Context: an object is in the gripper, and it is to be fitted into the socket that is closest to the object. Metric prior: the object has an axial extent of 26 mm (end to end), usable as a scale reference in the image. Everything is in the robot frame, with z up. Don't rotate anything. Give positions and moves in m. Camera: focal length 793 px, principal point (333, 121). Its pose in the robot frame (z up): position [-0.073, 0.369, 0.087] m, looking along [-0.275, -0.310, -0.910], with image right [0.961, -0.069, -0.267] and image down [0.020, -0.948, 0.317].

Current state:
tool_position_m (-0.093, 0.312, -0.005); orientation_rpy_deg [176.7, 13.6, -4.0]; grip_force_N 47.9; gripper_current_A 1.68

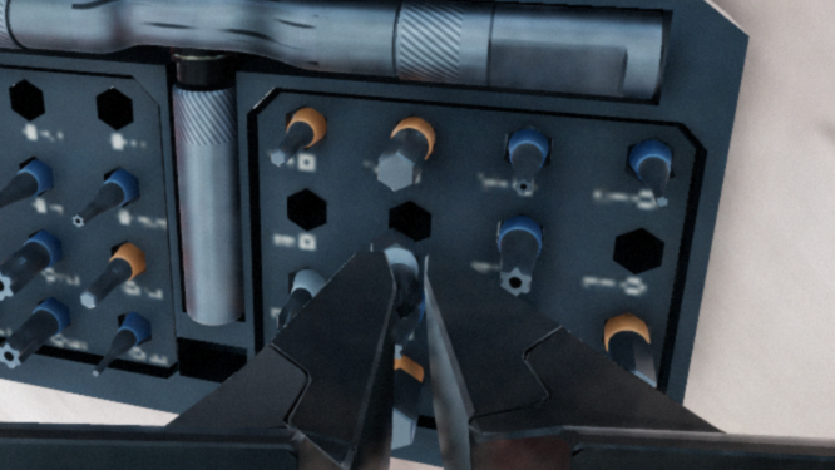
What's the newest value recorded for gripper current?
1.68 A
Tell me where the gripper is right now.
(-0.093, 0.312, -0.005)
